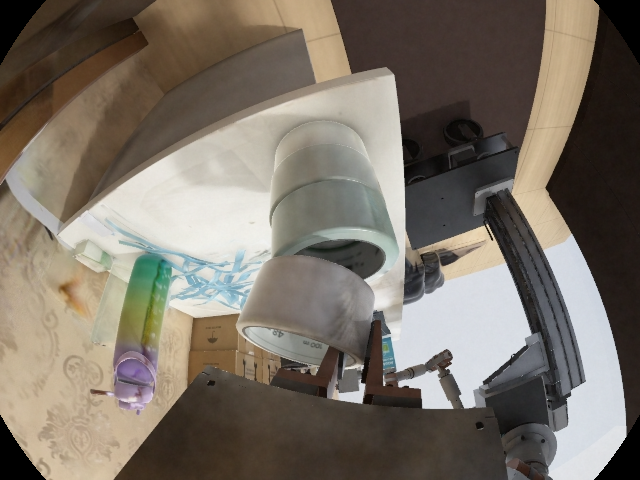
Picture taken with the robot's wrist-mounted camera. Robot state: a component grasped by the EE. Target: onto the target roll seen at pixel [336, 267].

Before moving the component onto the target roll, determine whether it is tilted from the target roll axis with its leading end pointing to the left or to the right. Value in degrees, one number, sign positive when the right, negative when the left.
19

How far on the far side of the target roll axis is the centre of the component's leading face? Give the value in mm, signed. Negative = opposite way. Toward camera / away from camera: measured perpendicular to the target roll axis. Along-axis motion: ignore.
-3.8

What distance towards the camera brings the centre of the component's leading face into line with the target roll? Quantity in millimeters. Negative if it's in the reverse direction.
-3.8

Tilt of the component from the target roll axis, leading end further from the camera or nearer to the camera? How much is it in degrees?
7° further

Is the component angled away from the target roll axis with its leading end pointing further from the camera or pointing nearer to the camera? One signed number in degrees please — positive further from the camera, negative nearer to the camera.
7
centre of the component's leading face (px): x=315, y=290
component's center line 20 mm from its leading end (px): x=308, y=314
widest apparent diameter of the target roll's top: 130 px
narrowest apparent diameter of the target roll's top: 62 px
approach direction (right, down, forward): [-0.09, -0.83, 0.56]
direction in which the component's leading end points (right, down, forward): [0.24, -0.75, 0.62]
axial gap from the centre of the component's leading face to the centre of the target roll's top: 19.8 mm
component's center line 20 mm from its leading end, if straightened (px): x=318, y=315
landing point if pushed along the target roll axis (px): x=313, y=267
